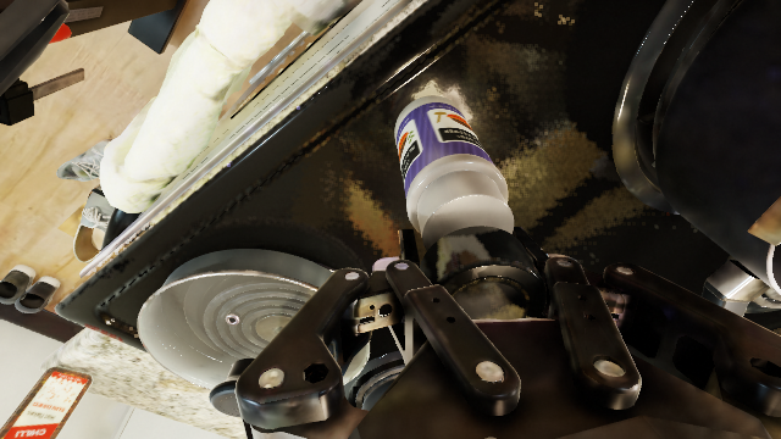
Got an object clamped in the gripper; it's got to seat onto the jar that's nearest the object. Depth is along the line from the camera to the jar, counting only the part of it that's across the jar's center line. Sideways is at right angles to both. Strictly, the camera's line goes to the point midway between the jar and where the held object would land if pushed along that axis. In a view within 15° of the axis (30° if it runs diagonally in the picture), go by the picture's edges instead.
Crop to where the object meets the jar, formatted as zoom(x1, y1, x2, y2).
zoom(320, 160, 540, 380)
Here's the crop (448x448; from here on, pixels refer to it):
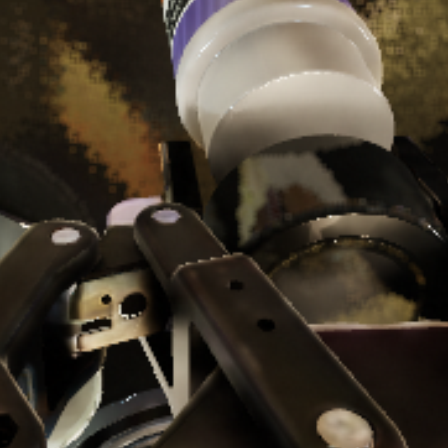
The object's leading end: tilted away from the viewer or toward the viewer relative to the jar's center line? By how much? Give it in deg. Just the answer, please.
away, 6°
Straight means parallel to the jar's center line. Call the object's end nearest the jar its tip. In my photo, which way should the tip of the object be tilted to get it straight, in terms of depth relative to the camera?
Toward the camera
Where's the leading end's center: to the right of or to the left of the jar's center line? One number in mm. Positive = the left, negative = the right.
3
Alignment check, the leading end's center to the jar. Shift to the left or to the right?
right
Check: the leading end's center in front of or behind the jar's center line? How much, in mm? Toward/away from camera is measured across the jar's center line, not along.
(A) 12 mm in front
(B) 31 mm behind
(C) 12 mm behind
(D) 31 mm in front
C
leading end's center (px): [310, 224]
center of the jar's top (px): [300, 148]
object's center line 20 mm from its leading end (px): [335, 297]
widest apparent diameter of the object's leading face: 221 px
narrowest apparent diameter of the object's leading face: 162 px
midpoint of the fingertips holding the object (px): [279, 171]
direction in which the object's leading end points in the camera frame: [-0.02, -0.53, 0.85]
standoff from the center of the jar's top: 10 mm
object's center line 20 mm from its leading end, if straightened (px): [338, 304]
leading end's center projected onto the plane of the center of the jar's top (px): [298, 190]
